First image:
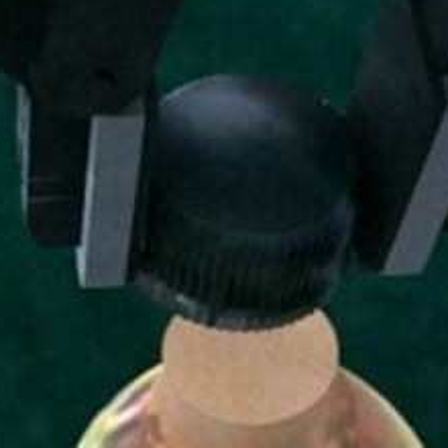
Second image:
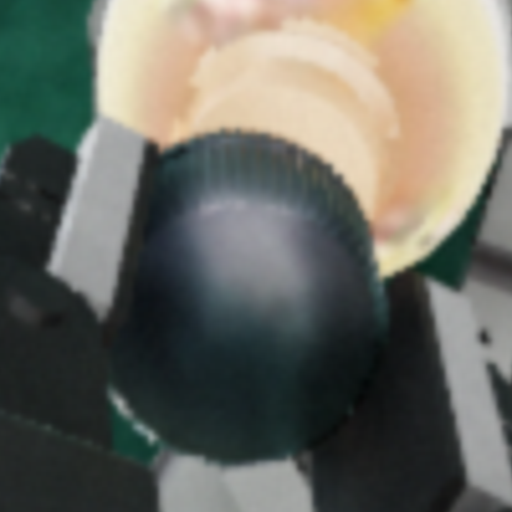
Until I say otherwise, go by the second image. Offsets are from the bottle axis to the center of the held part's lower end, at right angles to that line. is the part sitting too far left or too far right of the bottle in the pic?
too far left

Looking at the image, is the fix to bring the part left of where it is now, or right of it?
The fix is to bring it right.

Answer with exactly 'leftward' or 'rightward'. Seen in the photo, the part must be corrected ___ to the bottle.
rightward

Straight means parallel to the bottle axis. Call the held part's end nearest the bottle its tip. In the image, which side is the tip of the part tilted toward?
Left
